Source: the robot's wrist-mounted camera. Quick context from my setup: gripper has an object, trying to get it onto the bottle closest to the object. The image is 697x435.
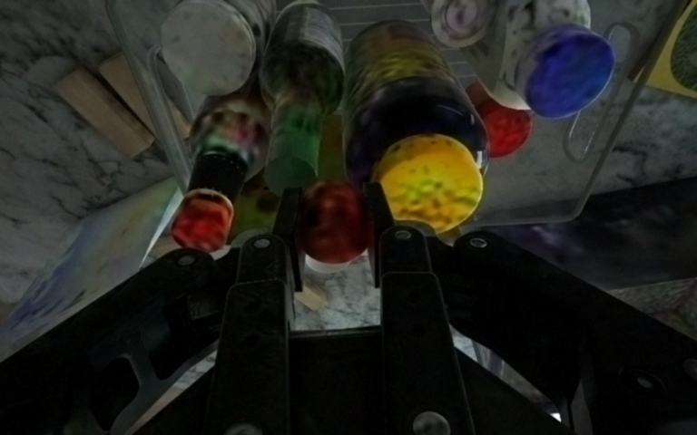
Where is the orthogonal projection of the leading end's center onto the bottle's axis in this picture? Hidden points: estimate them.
[287, 205]
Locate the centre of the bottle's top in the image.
[290, 178]
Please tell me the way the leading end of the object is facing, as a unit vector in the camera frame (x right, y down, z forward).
[-0.05, -0.60, 0.80]
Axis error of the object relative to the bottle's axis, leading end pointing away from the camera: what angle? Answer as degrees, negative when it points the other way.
5
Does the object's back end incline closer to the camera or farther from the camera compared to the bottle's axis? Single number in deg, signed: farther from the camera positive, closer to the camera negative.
-5
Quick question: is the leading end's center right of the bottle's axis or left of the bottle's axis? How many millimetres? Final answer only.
16.9 mm right
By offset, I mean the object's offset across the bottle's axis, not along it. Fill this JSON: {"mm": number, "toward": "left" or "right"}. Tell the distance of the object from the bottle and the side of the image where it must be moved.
{"mm": 16.9, "toward": "left"}
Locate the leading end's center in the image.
[333, 207]
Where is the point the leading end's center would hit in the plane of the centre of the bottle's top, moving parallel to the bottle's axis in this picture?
[332, 181]
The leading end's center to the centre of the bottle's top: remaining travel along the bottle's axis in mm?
16.3 mm
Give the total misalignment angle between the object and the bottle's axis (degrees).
5
